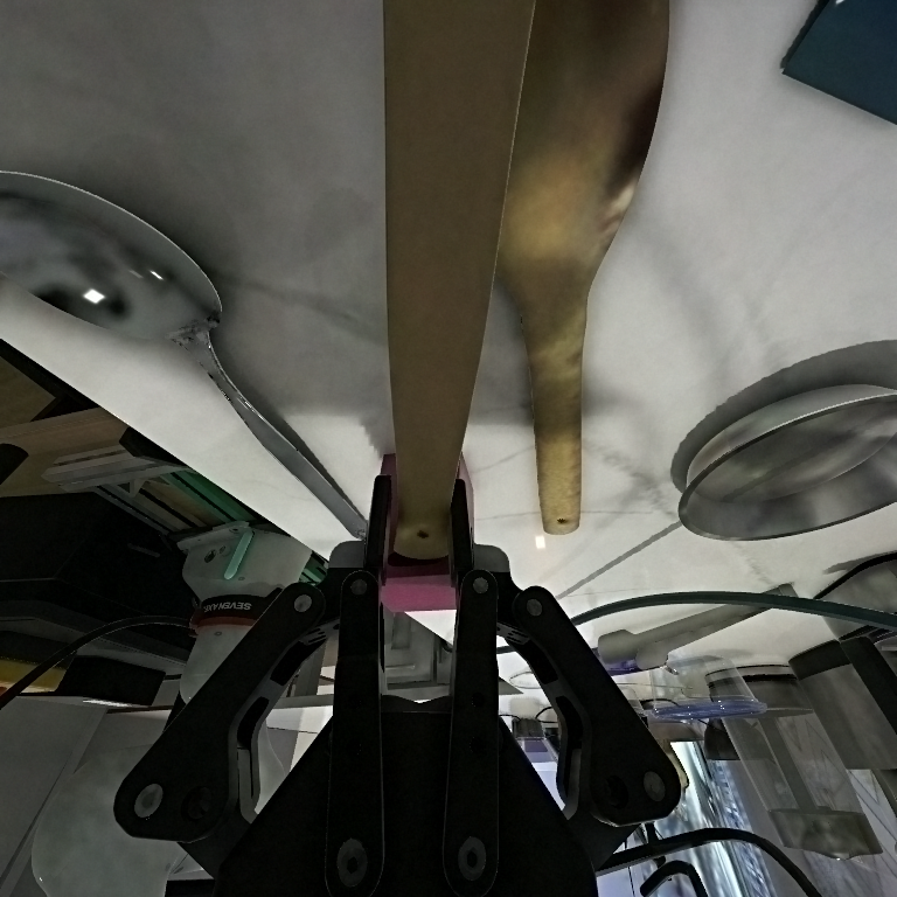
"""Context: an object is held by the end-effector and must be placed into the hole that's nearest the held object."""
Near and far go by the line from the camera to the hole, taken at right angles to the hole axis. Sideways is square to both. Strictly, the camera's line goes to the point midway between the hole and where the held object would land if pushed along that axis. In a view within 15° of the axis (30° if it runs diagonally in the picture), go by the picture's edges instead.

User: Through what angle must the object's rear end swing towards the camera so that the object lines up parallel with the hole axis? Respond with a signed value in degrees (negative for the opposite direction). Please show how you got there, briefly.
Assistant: Leading end at (421, 553)
50 mm back along its center line: (425, 494)
If it were straight, that would be at (384, 494)
The difference has a component of 18.3 px towards the camera
At about 2.08 px/mm, that's 18.3 / 2.08 = 8.8 mm
Its rear end leans asin(8.8 / 50) = 10° that way, so its leading end points away from the camera
So: -10
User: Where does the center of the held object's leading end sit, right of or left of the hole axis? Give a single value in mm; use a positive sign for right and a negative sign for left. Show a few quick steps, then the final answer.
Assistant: Leading end at (421, 553), hole at (415, 557)
Gap along the axis ≈ 3.1 mm
Pushed straight in, it lands at (423, 556)
Its miss has a component of 7.2 px right
Scale that way ≈ 2.14 px/mm
Offset = 7.2 / 2.14 = 3.4 mm
So: 3.4
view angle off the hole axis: 31°
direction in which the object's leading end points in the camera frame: [-0.09, 0.65, 0.75]
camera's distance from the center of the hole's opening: 18.3 cm
